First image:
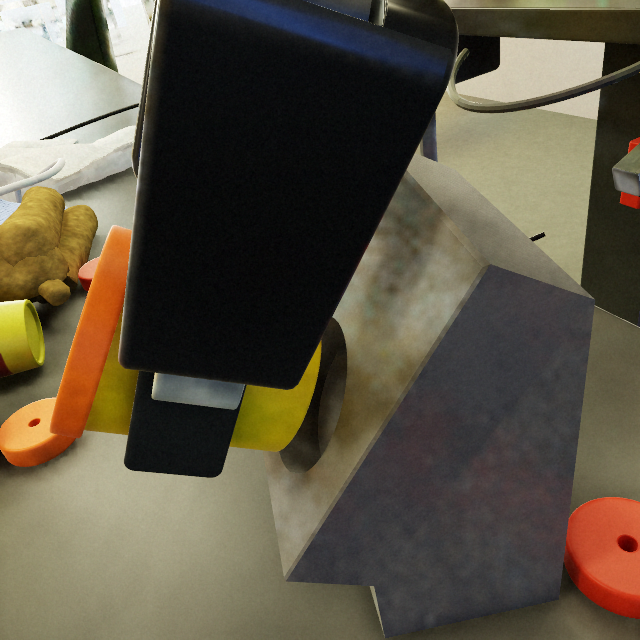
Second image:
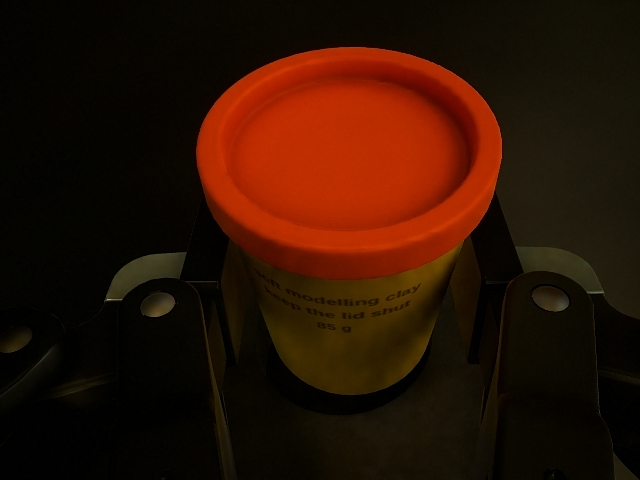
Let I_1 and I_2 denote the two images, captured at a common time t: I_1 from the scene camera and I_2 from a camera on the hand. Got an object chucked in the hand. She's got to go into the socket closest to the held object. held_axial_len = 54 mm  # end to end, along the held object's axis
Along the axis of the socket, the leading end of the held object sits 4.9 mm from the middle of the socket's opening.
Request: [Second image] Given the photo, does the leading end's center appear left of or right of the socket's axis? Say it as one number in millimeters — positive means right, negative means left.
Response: 2.0

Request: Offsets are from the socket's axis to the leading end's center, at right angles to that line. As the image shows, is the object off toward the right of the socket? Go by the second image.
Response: Yes

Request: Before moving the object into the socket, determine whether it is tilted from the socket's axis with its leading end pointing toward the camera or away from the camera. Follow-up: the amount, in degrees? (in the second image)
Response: Away, 1°

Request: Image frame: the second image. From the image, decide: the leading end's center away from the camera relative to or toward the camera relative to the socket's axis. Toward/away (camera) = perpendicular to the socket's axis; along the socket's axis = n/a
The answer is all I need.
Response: Toward

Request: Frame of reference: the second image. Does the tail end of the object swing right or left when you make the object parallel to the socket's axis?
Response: Left

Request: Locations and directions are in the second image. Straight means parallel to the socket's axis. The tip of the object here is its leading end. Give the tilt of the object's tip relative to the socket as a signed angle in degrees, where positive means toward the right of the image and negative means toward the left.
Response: -4°
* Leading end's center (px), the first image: [291, 382]
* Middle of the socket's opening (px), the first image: [308, 393]
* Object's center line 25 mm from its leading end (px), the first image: [201, 359]
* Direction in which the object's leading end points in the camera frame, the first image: [0.90, 0.27, 0.34]
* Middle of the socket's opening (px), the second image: [342, 329]
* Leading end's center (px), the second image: [350, 319]
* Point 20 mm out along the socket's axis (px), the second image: [334, 275]
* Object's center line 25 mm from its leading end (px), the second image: [348, 248]
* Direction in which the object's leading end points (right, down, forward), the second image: [0.05, 0.66, 0.75]
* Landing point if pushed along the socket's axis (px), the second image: [351, 331]
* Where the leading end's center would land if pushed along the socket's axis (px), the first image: [307, 385]

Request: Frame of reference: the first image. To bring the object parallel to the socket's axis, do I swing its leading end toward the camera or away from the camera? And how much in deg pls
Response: Away, 3°

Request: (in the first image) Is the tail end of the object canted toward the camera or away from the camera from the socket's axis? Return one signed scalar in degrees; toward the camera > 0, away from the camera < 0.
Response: -3

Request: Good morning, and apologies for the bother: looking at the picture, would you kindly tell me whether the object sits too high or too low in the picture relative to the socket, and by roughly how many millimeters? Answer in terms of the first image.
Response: Too high, by 1.9 mm

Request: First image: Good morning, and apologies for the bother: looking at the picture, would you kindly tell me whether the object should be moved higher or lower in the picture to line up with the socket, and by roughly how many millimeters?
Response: Lower, by 1.9 mm
